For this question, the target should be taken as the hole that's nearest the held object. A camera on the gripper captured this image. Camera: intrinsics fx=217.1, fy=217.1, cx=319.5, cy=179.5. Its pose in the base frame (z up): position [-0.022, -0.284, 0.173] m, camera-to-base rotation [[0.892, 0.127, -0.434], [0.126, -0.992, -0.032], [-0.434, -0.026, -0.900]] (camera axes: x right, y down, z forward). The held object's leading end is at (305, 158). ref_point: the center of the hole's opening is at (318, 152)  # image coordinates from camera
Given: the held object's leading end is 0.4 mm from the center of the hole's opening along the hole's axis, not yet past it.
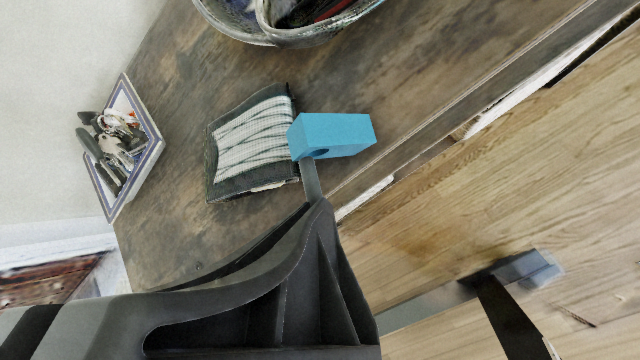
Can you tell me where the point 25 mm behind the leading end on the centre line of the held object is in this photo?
(313, 193)

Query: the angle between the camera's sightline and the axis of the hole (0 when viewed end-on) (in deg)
75°

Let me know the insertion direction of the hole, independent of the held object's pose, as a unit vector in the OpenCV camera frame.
[-0.24, -0.96, 0.14]

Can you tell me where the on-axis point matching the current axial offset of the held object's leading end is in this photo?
(318, 153)

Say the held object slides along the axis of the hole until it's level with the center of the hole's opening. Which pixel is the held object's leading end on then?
(305, 157)

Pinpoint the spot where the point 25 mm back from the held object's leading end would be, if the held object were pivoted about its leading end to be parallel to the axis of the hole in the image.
(314, 193)

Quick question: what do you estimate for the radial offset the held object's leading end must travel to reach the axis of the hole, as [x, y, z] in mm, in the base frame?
[9.0, 3.9, -0.6]

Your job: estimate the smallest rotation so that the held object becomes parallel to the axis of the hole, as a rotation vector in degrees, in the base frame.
[0, 0, 0]

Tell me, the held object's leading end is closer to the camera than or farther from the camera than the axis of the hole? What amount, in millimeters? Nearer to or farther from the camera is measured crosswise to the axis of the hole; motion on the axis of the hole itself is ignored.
Hard to tell from this view: probably between 2 mm closer and 9 mm farther. I'd look again from closer, or from another side.

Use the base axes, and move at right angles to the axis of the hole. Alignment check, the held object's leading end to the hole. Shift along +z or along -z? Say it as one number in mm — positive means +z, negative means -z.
-1

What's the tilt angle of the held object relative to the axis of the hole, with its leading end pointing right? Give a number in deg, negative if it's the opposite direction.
0

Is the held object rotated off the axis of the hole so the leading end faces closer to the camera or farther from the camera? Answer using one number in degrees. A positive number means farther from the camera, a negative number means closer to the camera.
0
